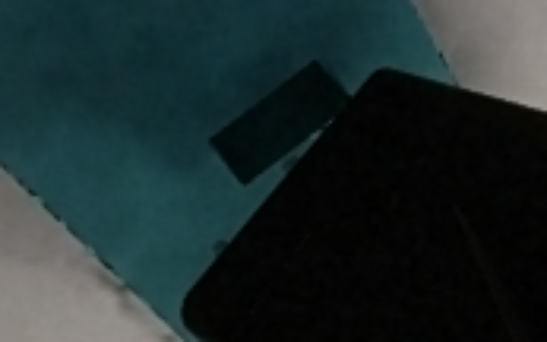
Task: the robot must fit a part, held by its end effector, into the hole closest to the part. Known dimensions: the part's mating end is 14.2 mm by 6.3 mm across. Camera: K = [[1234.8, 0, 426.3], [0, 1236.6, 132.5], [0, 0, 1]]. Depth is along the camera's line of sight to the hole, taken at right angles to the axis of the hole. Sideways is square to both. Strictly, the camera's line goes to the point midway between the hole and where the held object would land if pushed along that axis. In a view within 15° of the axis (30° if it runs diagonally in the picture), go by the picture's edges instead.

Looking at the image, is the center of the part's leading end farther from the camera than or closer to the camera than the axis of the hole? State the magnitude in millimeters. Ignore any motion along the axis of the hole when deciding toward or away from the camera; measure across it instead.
Farther, 2 mm

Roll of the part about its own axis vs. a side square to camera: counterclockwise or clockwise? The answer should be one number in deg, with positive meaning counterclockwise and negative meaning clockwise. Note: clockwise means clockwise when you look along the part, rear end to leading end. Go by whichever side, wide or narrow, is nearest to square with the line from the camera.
-19

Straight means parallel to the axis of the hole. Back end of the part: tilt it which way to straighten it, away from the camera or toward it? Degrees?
Away from the camera, 8°

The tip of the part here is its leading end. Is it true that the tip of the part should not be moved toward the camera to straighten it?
No

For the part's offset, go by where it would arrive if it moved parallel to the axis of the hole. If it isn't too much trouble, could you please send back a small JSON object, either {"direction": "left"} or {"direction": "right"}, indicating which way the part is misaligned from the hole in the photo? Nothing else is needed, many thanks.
{"direction": "left"}

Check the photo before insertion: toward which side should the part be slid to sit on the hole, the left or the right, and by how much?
The right, 9 mm

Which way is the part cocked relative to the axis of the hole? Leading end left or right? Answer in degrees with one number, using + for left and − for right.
18

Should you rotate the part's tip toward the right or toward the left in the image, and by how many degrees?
Toward the right, 18°
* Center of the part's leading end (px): x=257, y=211
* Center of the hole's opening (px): x=282, y=121
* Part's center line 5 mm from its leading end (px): x=282, y=223
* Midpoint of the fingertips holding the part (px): x=466, y=327
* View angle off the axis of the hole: 41°
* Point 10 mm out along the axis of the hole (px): x=318, y=165
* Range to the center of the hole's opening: 15.1 cm
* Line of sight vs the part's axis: 39°
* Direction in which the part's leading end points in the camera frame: [-0.67, -0.22, 0.71]
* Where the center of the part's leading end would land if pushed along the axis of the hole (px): x=230, y=173
